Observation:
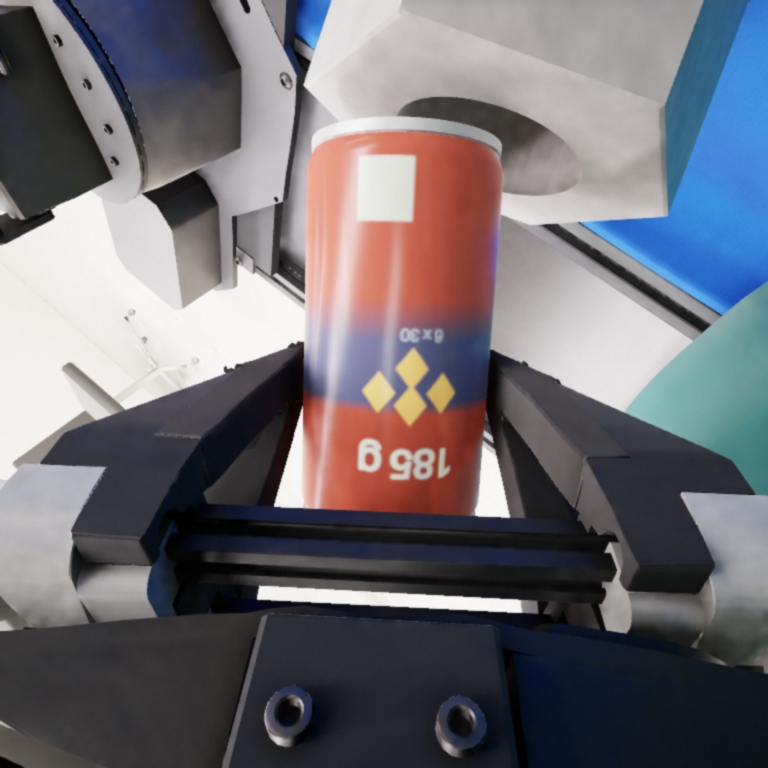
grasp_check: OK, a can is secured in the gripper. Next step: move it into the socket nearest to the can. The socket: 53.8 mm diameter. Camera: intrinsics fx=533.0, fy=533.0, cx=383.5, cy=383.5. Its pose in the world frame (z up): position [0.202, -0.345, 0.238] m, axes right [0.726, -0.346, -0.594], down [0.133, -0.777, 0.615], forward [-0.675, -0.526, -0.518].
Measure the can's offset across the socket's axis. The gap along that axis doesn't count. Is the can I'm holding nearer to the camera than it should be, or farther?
It's nearer than it should be.
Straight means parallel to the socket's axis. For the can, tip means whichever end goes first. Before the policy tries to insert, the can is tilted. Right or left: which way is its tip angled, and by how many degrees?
Left, 17 degrees
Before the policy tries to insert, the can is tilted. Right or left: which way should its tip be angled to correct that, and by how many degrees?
Right, 17 degrees
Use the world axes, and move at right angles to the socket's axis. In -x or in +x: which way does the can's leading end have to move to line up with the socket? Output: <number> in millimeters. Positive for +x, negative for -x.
11.3
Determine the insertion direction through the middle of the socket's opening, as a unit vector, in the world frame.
[0.15, 0.64, -0.75]
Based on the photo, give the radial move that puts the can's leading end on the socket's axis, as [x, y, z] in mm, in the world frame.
[11.3, -15.4, -10.9]
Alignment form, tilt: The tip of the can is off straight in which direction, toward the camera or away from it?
The tip is off straight by 7° toward the camera.
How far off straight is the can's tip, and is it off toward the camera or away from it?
7°, toward the camera
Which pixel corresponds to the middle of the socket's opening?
(485, 152)
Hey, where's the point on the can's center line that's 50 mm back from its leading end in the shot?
(397, 331)
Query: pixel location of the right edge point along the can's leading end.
(500, 150)
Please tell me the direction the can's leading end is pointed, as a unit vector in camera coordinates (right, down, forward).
[0.04, -0.98, -0.17]
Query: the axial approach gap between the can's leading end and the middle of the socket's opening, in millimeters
8.1 mm
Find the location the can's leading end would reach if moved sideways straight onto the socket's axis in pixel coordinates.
(475, 180)
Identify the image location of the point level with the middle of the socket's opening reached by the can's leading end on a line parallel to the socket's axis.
(416, 118)
